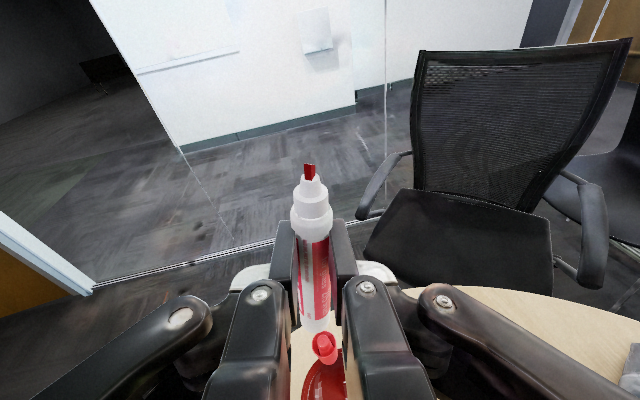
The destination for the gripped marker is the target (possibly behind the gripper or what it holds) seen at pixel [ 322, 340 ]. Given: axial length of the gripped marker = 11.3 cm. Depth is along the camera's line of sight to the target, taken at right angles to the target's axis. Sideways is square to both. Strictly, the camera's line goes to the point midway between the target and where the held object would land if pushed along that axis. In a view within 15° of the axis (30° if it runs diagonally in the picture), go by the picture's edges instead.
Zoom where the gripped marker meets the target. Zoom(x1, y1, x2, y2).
zoom(280, 280, 380, 380)
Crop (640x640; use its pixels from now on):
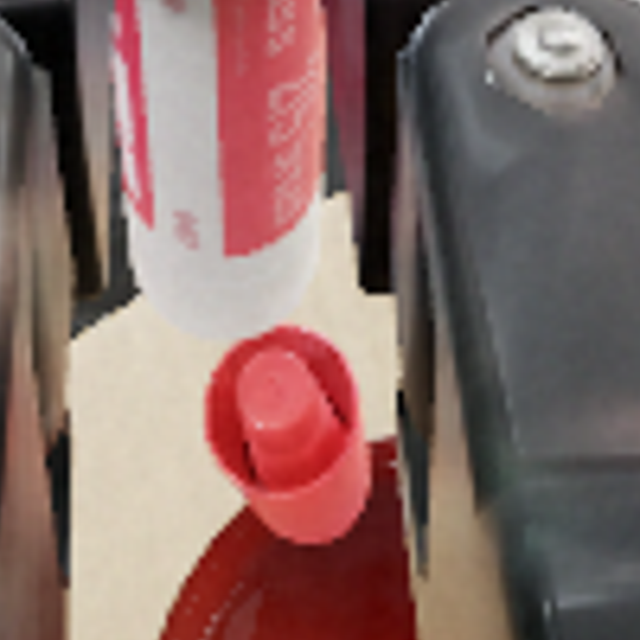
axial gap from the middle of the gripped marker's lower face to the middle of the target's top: 40.6 mm
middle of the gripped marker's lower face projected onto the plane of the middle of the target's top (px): (293,414)
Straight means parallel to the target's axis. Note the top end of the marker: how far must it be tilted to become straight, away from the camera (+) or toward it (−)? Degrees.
4.2°
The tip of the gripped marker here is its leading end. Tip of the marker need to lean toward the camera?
Yes
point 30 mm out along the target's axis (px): (222,269)
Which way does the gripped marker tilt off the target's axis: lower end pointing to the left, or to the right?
left
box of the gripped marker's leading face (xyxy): [132, 159, 318, 345]
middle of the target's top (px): (272,388)
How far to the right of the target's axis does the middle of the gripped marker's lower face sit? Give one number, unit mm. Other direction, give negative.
1.1
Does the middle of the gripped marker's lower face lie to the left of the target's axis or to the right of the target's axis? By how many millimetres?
1.1 mm right
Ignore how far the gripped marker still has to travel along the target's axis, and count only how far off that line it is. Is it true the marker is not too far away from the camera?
Yes
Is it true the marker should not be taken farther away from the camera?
No
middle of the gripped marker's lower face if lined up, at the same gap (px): (202,221)
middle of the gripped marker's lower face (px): (225,248)
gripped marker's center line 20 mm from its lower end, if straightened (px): (182,144)
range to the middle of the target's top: 21.0 cm
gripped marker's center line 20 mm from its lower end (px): (221,143)
